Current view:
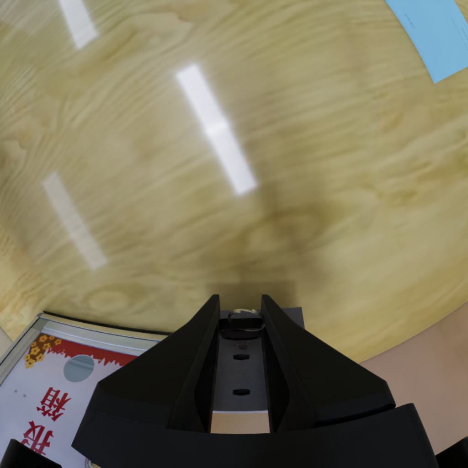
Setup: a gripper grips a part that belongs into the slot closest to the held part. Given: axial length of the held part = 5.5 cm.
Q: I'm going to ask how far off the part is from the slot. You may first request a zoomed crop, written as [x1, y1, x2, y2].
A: [190, 290, 290, 390]
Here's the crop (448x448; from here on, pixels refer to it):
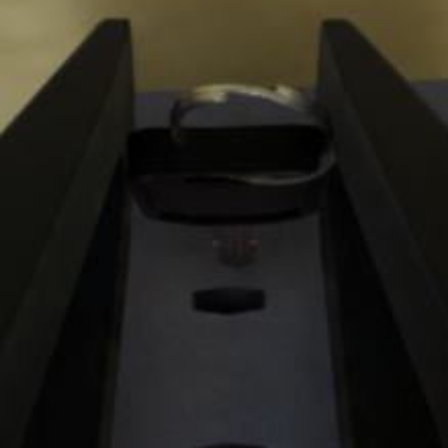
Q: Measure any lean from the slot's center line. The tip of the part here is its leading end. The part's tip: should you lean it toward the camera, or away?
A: toward
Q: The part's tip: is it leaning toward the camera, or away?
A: away
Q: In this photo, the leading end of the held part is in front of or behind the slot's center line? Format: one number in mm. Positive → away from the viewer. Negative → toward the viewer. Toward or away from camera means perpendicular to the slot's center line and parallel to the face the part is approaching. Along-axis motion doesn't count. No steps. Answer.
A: 4.6
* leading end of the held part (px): (237, 264)
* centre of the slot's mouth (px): (228, 300)
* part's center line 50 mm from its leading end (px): (221, 122)
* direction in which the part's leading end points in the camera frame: [0.06, 0.69, 0.72]
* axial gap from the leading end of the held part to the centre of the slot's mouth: 1.8 mm
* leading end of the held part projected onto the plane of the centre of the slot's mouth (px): (237, 267)
